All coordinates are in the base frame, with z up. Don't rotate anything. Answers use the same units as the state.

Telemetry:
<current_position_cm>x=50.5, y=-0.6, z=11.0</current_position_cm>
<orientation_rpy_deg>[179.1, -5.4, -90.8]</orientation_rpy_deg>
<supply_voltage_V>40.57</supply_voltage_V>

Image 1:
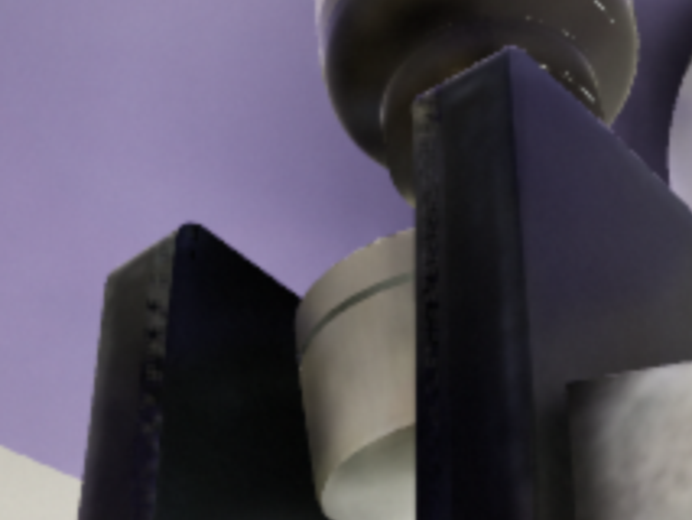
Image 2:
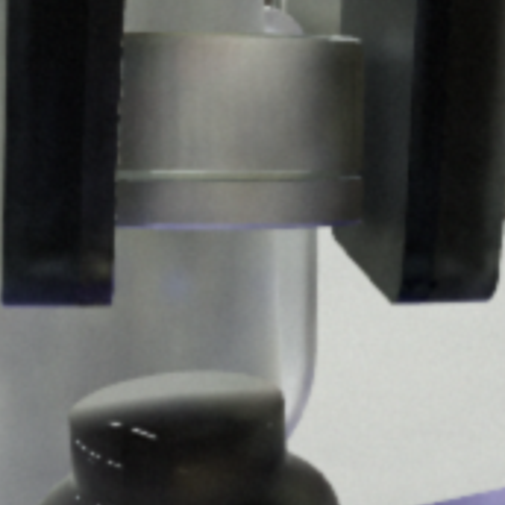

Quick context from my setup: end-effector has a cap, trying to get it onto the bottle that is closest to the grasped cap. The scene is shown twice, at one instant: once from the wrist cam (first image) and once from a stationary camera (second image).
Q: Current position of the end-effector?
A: x=50.5, y=-0.6, z=11.0
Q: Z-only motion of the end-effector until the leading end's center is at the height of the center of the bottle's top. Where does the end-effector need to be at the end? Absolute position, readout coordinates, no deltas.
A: x=50.5, y=-0.6, z=9.5
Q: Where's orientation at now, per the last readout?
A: [179.1, -5.4, -90.8]
